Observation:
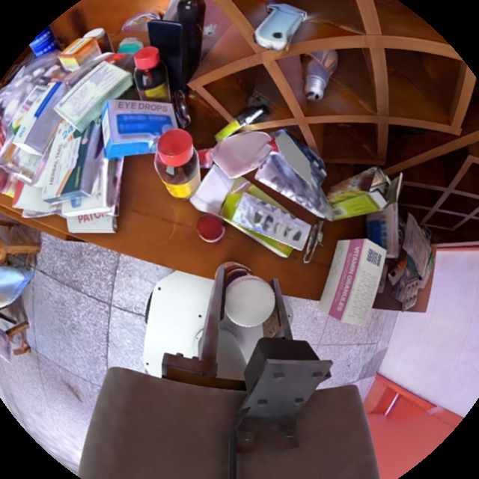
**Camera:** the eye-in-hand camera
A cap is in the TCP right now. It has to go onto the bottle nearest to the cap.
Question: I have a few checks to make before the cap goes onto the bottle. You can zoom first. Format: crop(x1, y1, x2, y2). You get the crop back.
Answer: crop(190, 260, 290, 360)
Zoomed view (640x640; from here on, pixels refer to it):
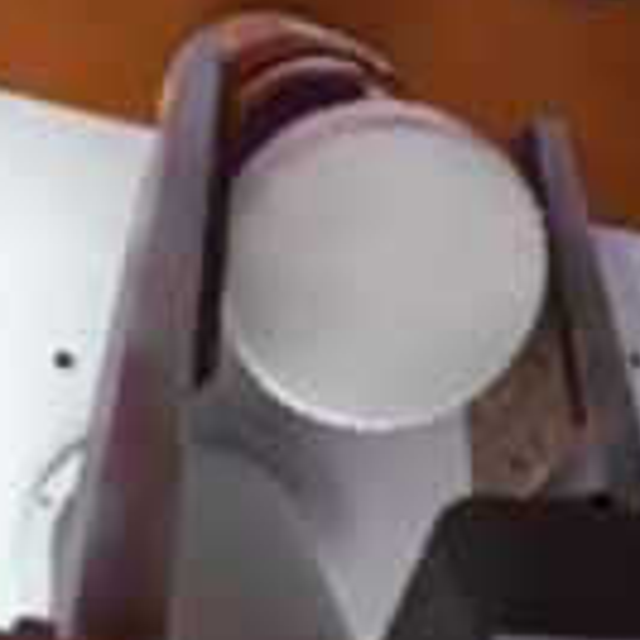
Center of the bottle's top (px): [326, 174]
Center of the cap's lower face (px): [370, 253]
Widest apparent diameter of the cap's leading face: 315 px
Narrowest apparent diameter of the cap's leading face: 290 px
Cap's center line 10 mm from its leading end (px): [389, 278]
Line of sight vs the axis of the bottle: 16 degrees
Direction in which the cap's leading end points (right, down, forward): [-0.17, 0.01, 0.99]
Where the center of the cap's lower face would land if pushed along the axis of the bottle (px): [319, 199]
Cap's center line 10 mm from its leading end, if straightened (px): [391, 275]

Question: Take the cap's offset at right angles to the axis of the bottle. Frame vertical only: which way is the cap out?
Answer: Toward the bottom

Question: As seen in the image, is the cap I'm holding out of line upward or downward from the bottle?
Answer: downward

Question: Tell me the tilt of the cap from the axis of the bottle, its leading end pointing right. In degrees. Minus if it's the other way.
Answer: 1

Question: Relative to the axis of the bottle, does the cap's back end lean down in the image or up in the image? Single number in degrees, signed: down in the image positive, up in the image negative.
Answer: 2
